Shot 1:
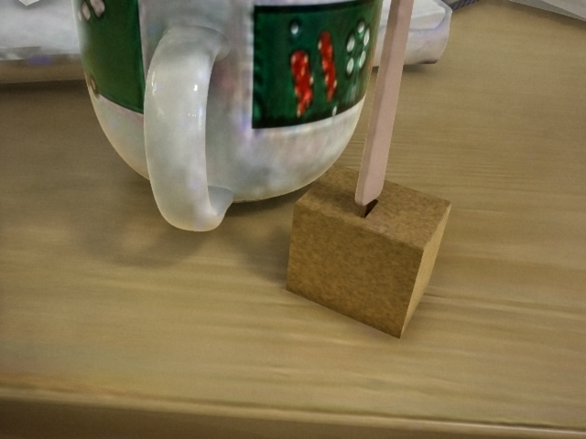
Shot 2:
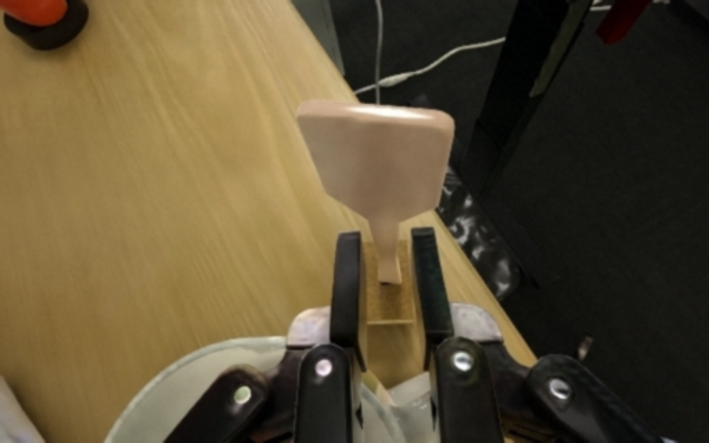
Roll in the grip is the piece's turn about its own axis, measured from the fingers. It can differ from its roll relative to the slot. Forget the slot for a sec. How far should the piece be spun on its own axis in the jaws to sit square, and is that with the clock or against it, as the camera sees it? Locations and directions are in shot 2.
12 degrees against the clock
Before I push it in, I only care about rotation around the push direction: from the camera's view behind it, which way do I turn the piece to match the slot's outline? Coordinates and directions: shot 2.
Counterclockwise
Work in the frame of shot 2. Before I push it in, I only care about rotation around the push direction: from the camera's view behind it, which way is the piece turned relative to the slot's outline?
Clockwise
